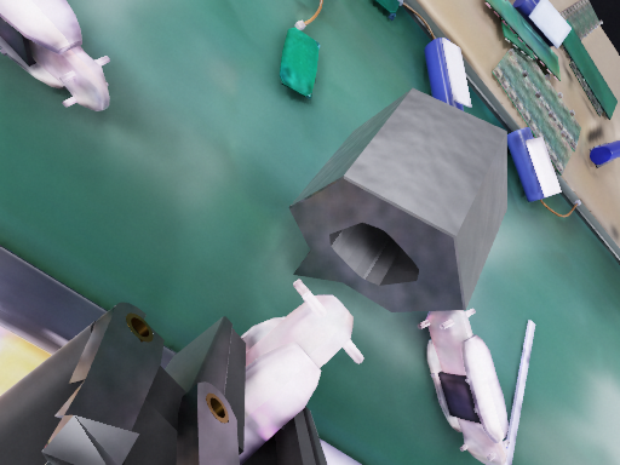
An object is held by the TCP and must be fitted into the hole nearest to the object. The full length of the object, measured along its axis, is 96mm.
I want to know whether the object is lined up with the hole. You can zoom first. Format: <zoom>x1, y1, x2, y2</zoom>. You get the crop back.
<zoom>200, 120, 510, 430</zoom>
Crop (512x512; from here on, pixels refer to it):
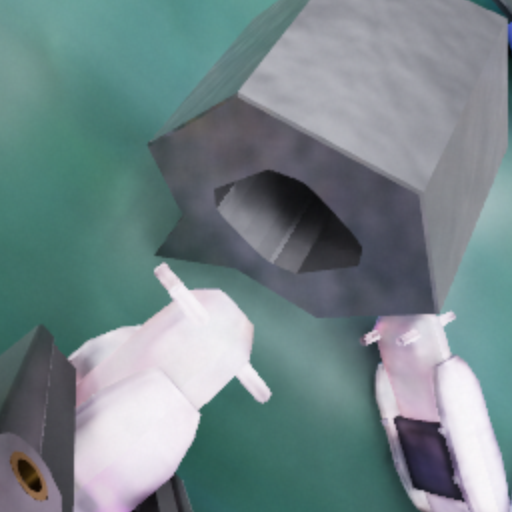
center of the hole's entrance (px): (283, 226)
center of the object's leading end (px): (236, 307)
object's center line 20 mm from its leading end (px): (164, 368)
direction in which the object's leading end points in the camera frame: [0.77, -0.63, 0.11]
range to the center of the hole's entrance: 14.5 cm
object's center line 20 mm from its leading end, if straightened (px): (187, 386)
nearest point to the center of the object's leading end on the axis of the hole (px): (233, 306)
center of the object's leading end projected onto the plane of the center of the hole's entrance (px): (285, 226)

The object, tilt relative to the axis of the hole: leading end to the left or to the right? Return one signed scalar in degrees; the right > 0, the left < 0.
17

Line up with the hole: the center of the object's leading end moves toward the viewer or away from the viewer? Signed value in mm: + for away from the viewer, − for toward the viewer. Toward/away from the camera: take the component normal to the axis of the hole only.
0.2

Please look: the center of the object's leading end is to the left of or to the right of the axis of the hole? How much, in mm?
right, 0.5 mm

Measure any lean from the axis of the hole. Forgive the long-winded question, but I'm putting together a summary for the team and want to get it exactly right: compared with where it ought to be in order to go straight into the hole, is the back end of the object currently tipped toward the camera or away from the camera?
Away
